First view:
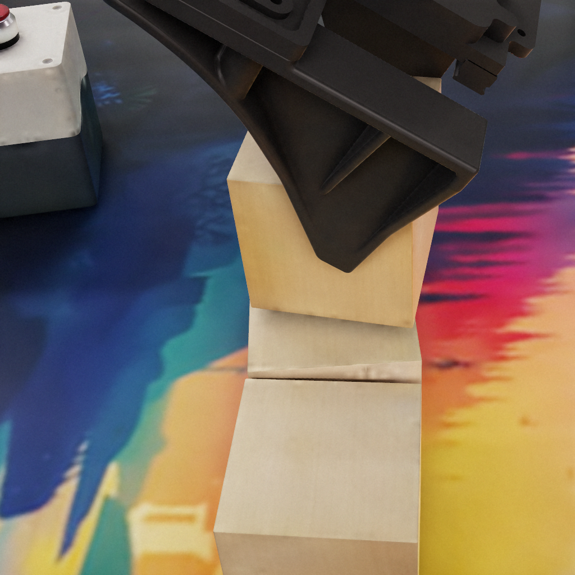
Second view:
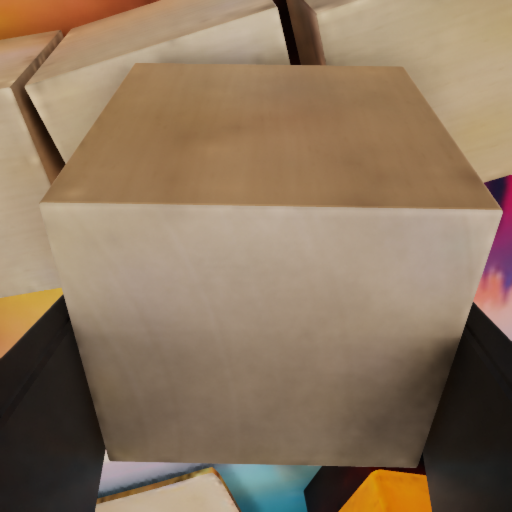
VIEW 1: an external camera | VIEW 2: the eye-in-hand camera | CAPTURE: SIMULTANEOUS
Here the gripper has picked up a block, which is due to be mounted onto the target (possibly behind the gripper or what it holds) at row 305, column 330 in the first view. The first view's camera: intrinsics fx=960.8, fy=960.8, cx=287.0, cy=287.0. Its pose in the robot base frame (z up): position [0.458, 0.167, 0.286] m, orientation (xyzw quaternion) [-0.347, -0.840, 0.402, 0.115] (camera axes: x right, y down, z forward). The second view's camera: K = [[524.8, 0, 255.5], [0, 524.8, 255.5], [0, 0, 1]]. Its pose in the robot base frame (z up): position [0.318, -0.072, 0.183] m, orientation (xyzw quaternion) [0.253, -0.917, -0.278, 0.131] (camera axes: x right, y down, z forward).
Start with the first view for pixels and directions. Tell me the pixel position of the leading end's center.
(347, 257)
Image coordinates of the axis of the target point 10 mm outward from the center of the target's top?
(328, 284)
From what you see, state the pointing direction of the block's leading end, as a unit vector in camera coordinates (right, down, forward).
[0.10, 0.67, 0.73]
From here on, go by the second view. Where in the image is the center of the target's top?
(190, 161)
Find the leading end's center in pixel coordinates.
(266, 180)
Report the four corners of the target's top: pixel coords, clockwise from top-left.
(21, 85), (278, 4), (326, 221), (125, 278)
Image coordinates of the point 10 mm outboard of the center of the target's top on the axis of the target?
(190, 179)
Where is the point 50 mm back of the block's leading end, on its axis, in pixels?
(265, 320)
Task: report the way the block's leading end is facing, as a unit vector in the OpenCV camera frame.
[0.02, -0.59, 0.81]
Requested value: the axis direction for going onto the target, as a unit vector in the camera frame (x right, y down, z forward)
[-0.10, -0.58, 0.81]
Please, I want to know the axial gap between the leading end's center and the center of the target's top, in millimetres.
7 mm
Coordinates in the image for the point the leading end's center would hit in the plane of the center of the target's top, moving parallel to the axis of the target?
(263, 167)
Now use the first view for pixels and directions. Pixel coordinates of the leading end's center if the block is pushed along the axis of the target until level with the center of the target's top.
(348, 273)
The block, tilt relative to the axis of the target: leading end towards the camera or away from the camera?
Away
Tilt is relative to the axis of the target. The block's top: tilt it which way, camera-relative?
Away from the camera.
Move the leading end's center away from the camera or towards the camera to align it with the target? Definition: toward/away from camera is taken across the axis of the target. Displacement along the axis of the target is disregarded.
Towards
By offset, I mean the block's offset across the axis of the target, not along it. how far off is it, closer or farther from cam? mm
farther, 17 mm
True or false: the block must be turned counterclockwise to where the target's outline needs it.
True
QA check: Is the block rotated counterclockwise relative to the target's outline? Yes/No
No
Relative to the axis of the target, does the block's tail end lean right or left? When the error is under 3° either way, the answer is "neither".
neither
